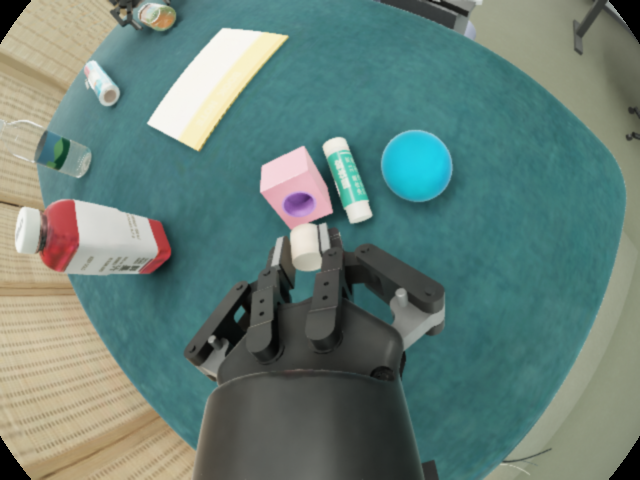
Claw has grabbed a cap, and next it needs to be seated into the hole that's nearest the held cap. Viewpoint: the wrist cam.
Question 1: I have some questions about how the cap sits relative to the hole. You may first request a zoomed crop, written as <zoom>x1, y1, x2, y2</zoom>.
<zoom>250, 150, 360, 260</zoom>
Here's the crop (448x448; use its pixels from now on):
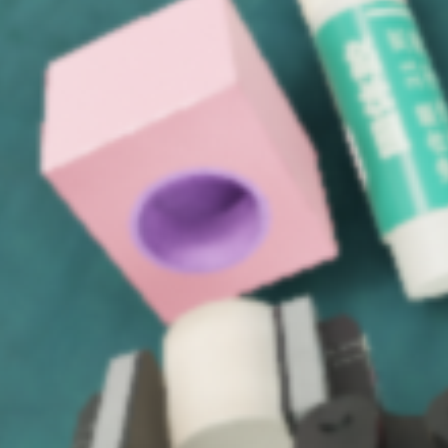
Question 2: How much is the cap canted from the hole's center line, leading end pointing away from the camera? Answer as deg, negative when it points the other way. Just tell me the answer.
-2
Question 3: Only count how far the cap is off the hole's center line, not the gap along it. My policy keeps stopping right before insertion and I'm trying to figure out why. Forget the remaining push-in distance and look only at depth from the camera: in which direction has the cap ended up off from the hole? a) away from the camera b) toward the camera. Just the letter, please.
a
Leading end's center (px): [230, 343]
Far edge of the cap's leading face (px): [234, 383]
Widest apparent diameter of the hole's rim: 125 px
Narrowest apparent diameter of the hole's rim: 92 px
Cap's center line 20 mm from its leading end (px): [241, 430]
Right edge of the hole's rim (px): [262, 215]
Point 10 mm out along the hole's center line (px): [203, 256]
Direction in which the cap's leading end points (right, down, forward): [-0.13, -0.78, 0.61]
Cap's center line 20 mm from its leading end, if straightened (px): [240, 427]
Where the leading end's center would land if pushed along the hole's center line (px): [216, 234]
